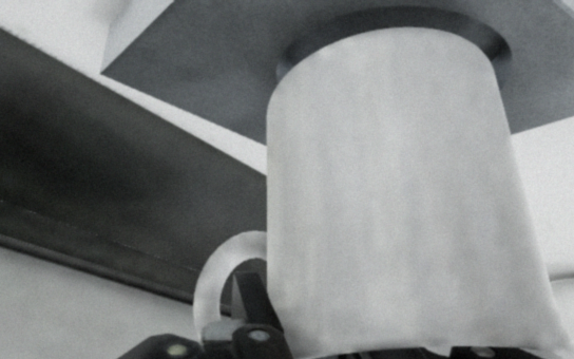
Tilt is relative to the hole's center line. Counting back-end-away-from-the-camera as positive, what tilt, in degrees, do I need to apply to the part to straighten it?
4 degrees
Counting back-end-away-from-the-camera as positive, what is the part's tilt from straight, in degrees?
-4 degrees
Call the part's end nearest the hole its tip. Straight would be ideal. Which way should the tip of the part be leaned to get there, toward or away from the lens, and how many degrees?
Toward the lens, 4°
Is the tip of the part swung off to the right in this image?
No.
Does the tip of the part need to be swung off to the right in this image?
Yes.
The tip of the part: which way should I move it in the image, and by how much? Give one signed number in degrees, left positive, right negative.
-10°
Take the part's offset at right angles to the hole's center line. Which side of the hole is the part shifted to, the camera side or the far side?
The camera side, 4.8 mm.
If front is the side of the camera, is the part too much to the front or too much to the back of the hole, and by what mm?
Too much to the front, 4.8 mm.
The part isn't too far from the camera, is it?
No, it isn't.
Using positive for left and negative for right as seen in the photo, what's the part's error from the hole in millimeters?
+3.6 mm
